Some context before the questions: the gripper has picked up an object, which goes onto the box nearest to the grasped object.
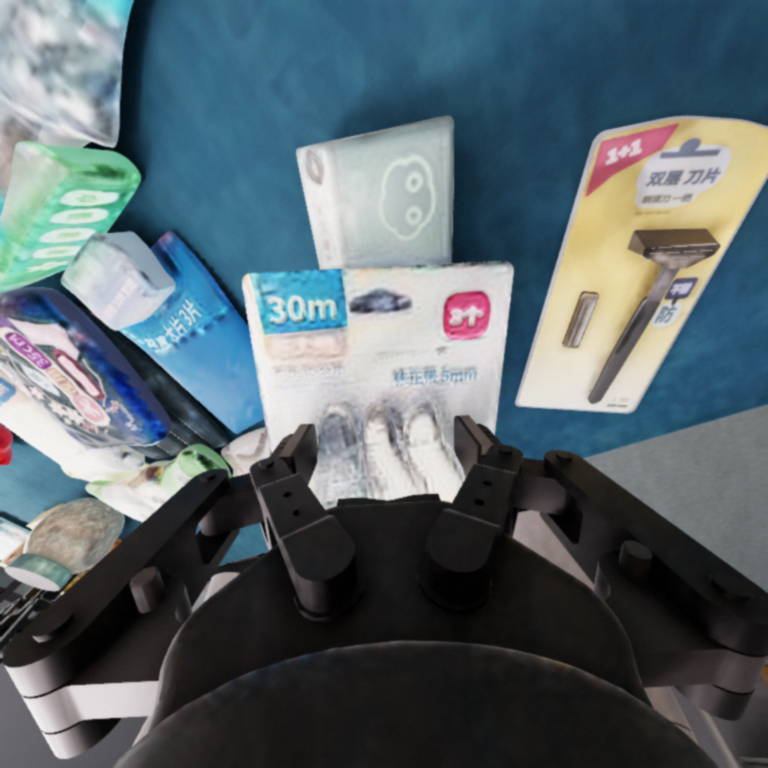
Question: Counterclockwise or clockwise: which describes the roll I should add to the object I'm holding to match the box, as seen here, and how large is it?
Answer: Counterclockwise, 2°.
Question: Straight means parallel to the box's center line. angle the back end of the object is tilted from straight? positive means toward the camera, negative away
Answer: +18°
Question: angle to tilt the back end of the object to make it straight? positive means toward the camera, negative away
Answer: -18°
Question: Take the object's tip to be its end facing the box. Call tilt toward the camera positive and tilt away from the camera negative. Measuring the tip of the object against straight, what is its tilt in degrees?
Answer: -18°
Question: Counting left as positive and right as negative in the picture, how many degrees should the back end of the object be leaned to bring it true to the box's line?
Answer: 6°
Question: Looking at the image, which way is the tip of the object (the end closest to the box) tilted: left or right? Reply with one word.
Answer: left
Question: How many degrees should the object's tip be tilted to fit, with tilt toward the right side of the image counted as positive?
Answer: 6°
